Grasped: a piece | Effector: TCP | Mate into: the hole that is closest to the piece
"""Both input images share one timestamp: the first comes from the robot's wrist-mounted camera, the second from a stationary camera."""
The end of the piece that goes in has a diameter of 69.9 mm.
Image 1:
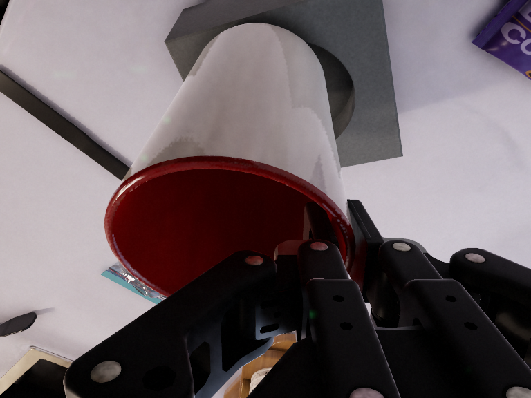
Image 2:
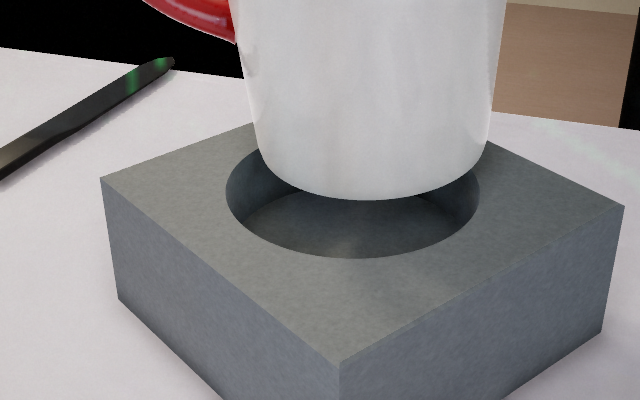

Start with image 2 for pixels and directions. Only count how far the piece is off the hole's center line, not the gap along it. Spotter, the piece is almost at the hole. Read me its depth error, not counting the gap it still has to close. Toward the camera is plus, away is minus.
-19.2 mm
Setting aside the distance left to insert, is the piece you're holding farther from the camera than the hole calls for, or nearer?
Farther
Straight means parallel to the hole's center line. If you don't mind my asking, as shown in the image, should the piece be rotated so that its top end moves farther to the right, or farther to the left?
Its top end should move 2.8° farther to the right.
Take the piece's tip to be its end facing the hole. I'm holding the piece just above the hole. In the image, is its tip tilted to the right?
Yes
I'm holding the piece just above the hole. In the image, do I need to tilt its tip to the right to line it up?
No
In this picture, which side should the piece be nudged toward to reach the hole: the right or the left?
It should be nudged toward the left.
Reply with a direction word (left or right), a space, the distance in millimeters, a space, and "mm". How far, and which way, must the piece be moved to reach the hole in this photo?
left 5.4 mm
